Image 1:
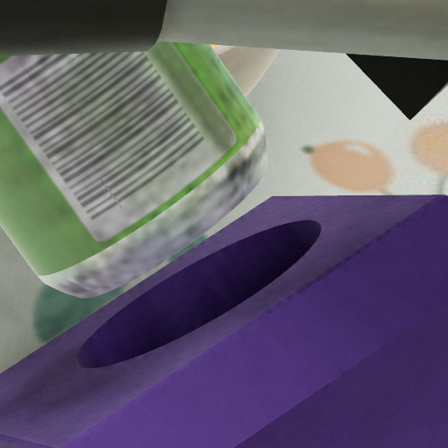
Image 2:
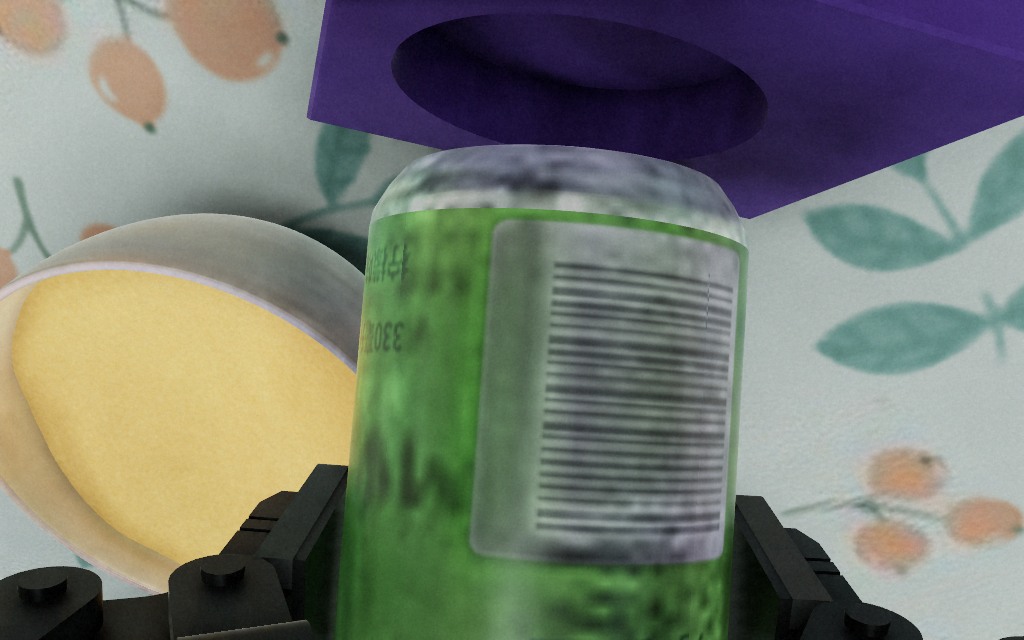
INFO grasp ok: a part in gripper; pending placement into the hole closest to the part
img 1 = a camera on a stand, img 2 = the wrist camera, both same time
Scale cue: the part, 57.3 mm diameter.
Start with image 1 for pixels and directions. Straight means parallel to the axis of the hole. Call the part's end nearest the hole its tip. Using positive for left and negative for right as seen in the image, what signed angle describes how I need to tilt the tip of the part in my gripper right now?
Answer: 5°

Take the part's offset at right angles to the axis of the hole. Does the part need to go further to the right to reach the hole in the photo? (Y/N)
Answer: N

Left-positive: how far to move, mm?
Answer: 1.8 mm

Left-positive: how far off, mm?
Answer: -1.8 mm

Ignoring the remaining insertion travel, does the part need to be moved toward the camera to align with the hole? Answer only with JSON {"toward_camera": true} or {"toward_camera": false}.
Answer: {"toward_camera": false}
